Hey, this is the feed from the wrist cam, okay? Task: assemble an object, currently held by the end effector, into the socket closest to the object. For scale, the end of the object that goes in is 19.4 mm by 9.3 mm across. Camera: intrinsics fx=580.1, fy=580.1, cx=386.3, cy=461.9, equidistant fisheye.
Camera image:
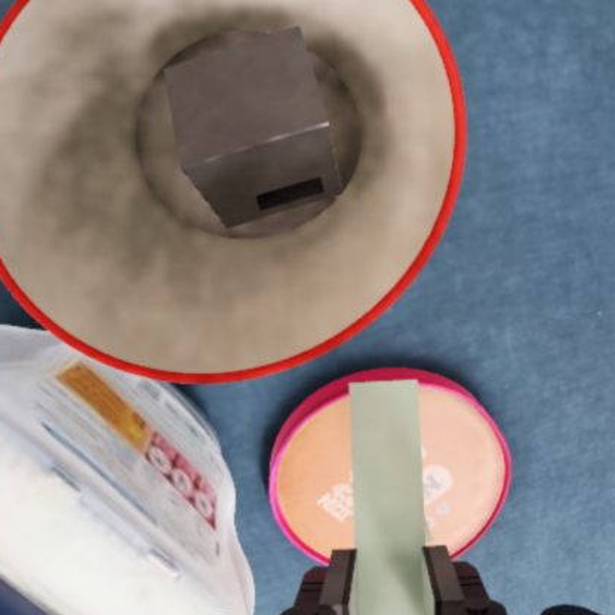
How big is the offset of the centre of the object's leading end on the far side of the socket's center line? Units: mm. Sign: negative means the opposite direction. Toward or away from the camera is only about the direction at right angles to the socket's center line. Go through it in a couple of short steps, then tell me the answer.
Leading end at x=383, y=384, socket at x=289, y=194
Gap along the axis ≈ 66.2 mm
Pushed straight in, it lands at x=327, y=182
Its miss has a component of 1.0 px nearer to the camera
Scale that way ≈ 1.38 px/mm
Offset = 1.0 / 1.38 = 0.7 mm
So: -0.7

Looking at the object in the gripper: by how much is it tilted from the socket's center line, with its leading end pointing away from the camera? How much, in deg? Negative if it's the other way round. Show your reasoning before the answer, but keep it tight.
If it were straight, the object would be seen about 84° from end-on
It's seen about 77° from end-on
Its rear end leans 84 - 77 = 7° nearer to the camera, so its leading end points further from the camera
So: 7
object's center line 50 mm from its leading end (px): x=391, y=559
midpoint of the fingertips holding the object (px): x=390, y=590
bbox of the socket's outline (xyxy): [251, 176, 324, 211]
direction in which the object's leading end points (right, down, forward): [-0.04, -1.00, 0.09]
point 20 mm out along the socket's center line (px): x=303, y=250
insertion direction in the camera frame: [-0.26, -0.96, -0.03]
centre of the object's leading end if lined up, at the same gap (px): x=342, y=396
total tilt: 15 deg
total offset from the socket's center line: 12.3 mm
